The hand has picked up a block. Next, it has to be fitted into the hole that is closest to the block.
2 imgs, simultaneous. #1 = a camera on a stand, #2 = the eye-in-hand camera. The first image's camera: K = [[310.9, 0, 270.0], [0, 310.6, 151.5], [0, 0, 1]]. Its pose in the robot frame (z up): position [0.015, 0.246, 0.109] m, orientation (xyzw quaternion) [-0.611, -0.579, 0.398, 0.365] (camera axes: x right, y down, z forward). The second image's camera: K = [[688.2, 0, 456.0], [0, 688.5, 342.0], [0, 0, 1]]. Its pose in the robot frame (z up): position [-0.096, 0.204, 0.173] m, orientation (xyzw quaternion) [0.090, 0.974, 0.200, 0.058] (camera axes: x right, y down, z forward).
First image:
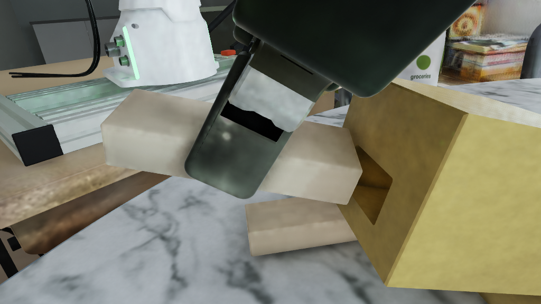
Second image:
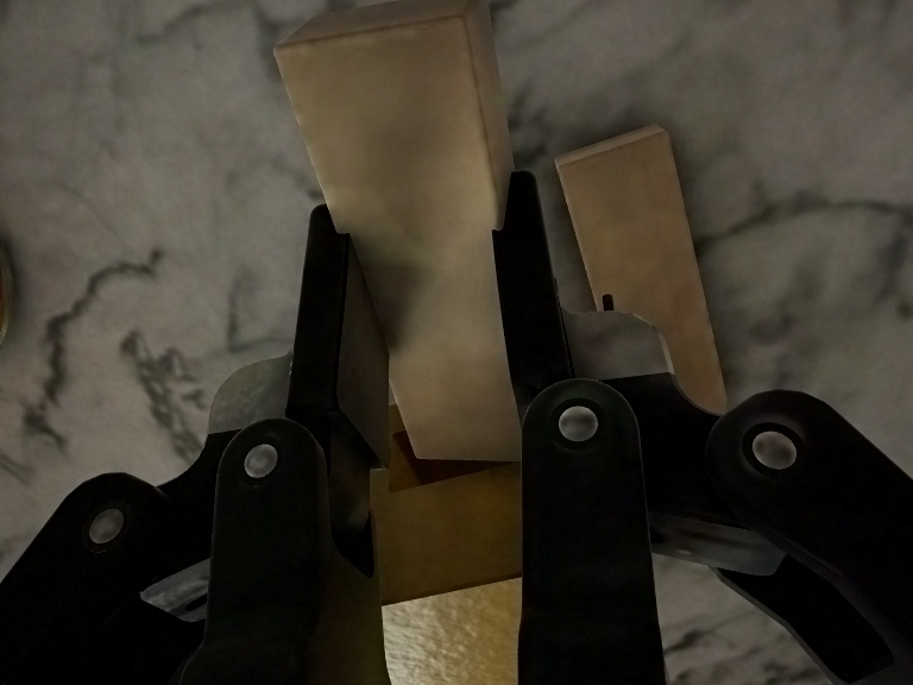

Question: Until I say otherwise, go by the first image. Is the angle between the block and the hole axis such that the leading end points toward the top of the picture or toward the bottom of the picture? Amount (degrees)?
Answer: 2° down
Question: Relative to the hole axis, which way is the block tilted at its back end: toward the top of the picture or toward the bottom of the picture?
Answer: Up
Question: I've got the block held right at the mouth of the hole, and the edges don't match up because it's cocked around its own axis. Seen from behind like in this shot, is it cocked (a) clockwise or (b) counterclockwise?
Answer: a
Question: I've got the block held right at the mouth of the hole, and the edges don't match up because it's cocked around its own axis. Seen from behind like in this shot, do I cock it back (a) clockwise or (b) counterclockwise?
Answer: b
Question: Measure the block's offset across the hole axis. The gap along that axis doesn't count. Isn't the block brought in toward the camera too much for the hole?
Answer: No
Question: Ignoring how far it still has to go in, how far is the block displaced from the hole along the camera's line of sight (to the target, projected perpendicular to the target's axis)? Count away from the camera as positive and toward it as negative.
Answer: +6.8 mm
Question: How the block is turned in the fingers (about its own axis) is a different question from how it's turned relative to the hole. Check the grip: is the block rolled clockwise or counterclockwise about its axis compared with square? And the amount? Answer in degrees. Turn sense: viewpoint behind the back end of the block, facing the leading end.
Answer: 11° clockwise
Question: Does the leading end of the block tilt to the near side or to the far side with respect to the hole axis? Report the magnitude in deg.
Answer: 8° to the near side
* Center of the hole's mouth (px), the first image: [364, 181]
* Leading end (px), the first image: [348, 164]
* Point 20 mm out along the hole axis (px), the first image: [305, 173]
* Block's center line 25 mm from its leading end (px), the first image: [276, 151]
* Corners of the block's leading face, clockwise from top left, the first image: [349, 127], [364, 171], [347, 206], [336, 160]
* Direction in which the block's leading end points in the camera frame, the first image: [0.98, 0.18, 0.08]
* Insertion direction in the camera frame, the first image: [0.97, 0.14, 0.21]
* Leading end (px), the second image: [485, 433]
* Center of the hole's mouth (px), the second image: [450, 447]
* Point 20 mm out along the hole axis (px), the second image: [413, 376]
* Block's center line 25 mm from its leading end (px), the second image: [459, 330]
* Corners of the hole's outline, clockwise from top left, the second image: [392, 433], [510, 402], [517, 462], [387, 493]
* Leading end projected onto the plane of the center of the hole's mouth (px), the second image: [490, 442]
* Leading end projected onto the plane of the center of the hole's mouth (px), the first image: [356, 166]
